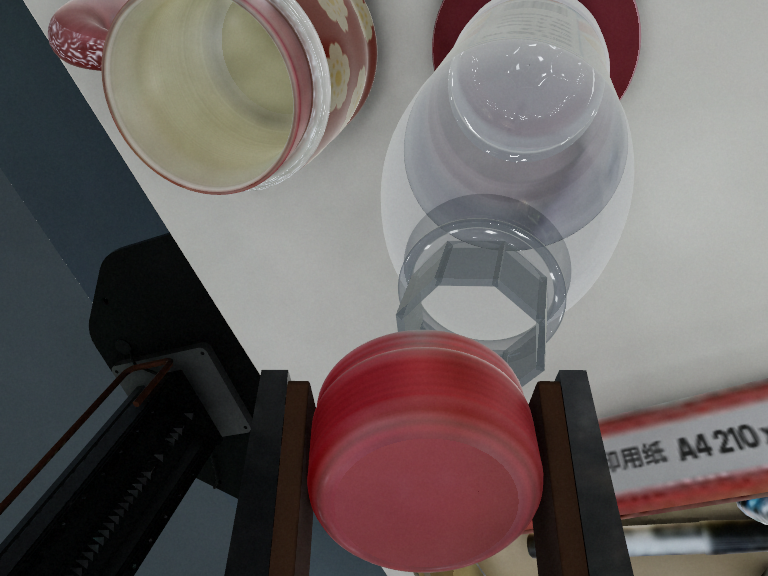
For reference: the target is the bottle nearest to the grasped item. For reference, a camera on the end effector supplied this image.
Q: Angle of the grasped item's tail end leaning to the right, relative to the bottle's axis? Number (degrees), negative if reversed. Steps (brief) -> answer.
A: Leading end at (420, 413)
10 mm back along its center line: (423, 461)
If it were straight, that would be at (407, 459)
The difference has a component of 15.6 px to the right
At about 7.14 px/mm, that's 15.6 / 7.14 = 2.2 mm
Its tail end leans asin(2.2 / 10) = 13° that way, so its leading end points to the left
Final answer: 13

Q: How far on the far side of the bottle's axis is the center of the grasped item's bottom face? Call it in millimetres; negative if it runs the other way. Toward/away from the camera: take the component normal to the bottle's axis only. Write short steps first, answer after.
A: Leading end at (420, 413), bottle at (469, 342)
Gap along the axis ≈ 17.6 mm
Pushed straight on, it lands at (438, 348)
Its miss has a component of 12.9 px further from the camera
Scale that way ≈ 4.69 px/mm
Offset = 12.9 / 4.69 = 2.8 mm
Final answer: 2.8

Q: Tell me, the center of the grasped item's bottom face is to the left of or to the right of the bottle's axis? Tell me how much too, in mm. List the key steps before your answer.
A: Leading end at (420, 413), bottle at (469, 342)
Gap along the axis ≈ 17.6 mm
Pushed straight on, it lands at (438, 348)
Its miss has a component of 28.2 px to the left
Scale that way ≈ 5.8 px/mm
Offset = 28.2 / 5.8 = 4.9 mm
Final answer: left, 4.9 mm
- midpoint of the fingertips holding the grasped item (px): (421, 401)
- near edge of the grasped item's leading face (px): (439, 328)
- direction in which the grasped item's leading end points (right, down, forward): [0.01, -0.51, 0.86]
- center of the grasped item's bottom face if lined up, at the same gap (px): (454, 408)
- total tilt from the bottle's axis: 13 degrees
